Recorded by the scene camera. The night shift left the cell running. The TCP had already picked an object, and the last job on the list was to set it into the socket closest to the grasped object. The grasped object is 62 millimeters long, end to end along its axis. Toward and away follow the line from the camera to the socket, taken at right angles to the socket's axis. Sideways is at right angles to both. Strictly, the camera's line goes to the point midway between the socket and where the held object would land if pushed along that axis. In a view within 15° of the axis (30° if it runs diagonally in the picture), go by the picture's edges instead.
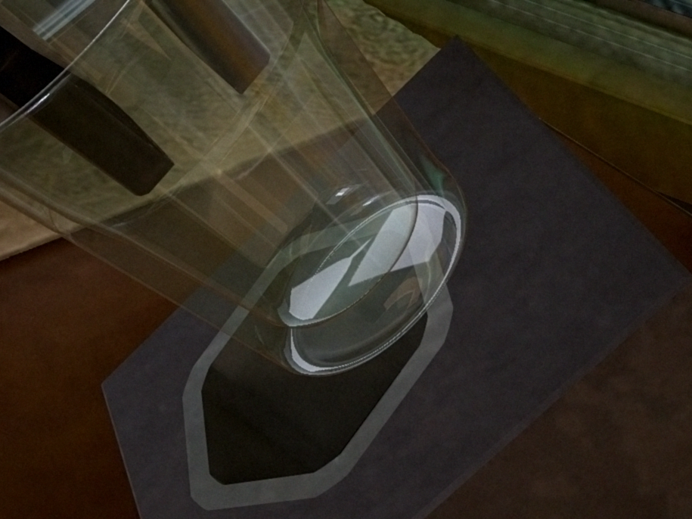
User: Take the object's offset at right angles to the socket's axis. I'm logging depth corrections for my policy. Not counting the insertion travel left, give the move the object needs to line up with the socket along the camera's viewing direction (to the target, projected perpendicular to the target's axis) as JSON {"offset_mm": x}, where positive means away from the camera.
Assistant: {"offset_mm": 6}
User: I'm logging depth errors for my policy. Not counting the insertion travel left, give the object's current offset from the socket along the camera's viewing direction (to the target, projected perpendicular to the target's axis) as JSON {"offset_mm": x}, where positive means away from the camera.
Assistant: {"offset_mm": -6}
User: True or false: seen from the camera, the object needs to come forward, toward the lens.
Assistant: False
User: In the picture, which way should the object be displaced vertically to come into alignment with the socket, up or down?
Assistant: Down
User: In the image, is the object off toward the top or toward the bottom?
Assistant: Top
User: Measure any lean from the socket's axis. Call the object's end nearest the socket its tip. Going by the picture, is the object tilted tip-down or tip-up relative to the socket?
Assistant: tip-down
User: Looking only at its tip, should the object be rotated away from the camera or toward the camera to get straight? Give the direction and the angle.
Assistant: Away from the camera, 4°
